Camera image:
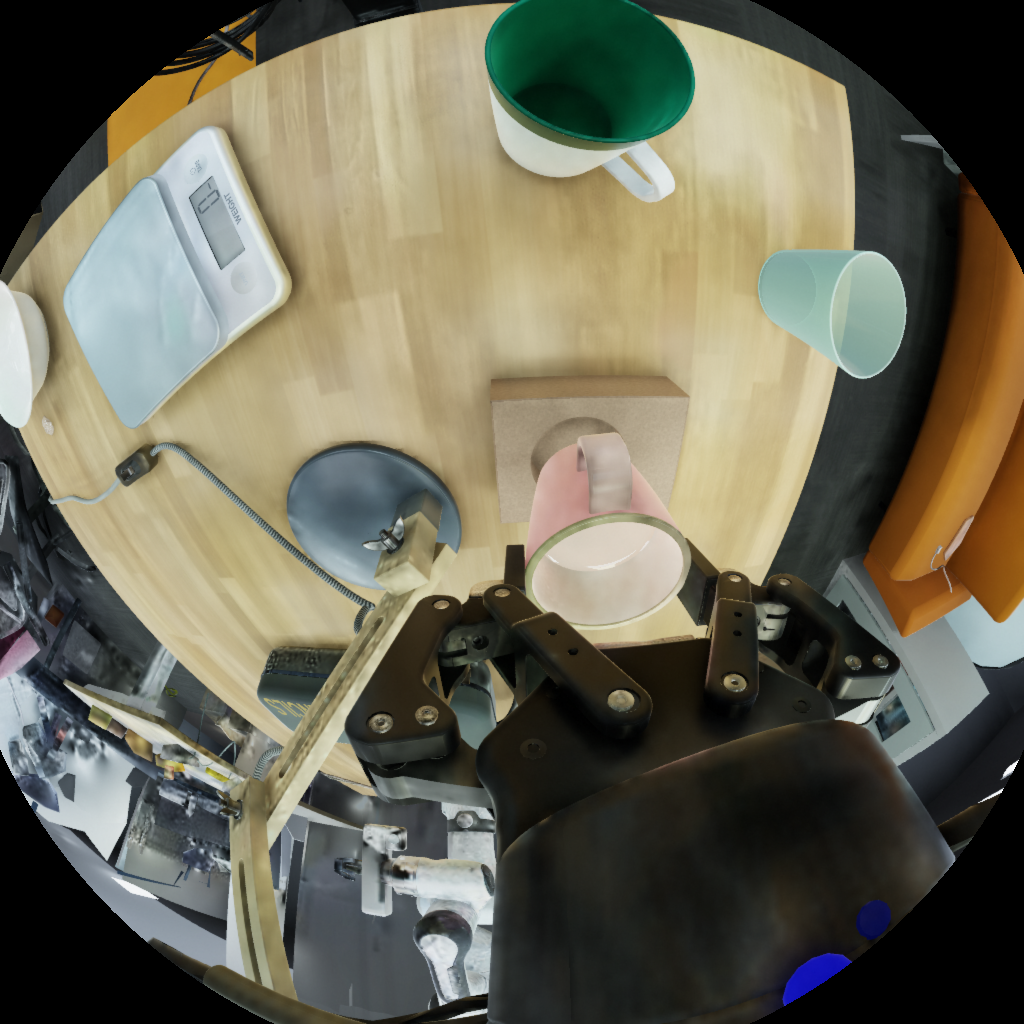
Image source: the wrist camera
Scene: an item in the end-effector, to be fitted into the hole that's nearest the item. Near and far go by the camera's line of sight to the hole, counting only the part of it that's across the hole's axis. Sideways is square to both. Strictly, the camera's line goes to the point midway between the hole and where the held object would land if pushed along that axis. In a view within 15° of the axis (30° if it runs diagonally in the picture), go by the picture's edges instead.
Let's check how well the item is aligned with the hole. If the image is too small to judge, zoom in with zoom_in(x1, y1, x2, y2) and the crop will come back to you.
zoom_in(400, 350, 680, 630)
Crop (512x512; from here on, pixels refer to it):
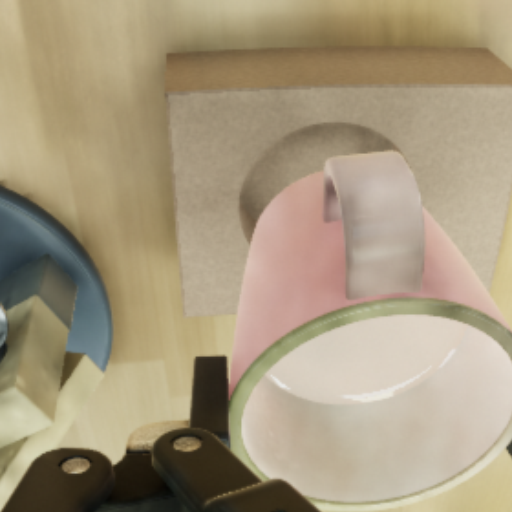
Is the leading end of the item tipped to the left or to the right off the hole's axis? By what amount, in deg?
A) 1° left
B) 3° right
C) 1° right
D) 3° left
B
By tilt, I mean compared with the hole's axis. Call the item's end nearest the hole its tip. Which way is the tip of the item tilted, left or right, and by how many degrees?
Right, 3 degrees
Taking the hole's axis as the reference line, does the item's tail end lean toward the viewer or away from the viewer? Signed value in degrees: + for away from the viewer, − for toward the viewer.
0
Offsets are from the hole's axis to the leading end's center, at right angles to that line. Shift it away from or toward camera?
Away
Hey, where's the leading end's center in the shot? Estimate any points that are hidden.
[339, 243]
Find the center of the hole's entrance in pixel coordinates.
[328, 205]
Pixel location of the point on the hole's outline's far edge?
[352, 272]
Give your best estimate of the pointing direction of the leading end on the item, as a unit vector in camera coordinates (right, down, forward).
[0.01, -0.63, 0.78]
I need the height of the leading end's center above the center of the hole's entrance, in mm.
40
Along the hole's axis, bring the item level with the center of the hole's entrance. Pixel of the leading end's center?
[315, 176]
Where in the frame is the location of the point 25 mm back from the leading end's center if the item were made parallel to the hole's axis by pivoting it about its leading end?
[358, 298]
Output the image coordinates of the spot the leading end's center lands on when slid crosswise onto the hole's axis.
[353, 275]
